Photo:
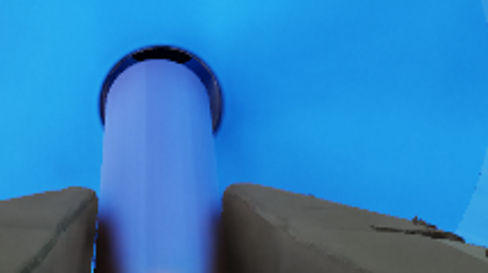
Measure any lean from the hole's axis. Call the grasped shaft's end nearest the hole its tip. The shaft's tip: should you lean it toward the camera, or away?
away
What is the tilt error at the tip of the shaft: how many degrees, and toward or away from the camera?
6° toward the camera
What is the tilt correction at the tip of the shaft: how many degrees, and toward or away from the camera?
6° away from the camera
